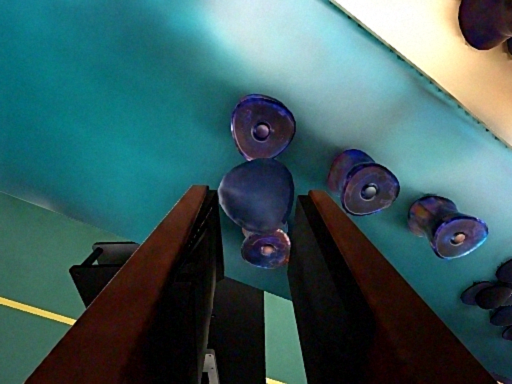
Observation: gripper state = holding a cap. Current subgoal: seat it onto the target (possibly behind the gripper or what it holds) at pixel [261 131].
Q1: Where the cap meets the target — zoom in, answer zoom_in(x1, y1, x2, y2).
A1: zoom_in(140, 90, 330, 280)
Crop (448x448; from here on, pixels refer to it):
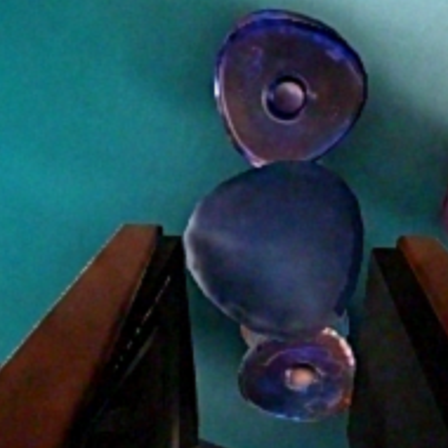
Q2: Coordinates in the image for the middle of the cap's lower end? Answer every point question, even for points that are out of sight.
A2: (278, 248)
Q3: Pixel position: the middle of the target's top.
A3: (287, 97)
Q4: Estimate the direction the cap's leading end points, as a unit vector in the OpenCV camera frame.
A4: [-0.04, 0.00, 1.00]
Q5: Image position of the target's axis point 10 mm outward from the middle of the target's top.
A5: (289, 112)
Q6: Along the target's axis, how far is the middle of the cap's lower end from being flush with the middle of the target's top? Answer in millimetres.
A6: Can't tell exactly when looking along the axis: probably 25 to 36 mm. A look from the side would help.
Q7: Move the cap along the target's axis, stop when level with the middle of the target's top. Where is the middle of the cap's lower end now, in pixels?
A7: (276, 169)
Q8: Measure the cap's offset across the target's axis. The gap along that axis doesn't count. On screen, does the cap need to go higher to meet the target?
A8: Yes
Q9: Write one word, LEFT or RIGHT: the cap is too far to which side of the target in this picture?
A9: LEFT
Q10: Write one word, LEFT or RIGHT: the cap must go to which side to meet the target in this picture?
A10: RIGHT
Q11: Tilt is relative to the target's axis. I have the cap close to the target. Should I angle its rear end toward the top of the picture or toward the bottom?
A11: Bottom
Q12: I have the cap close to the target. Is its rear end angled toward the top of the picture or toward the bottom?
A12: Top
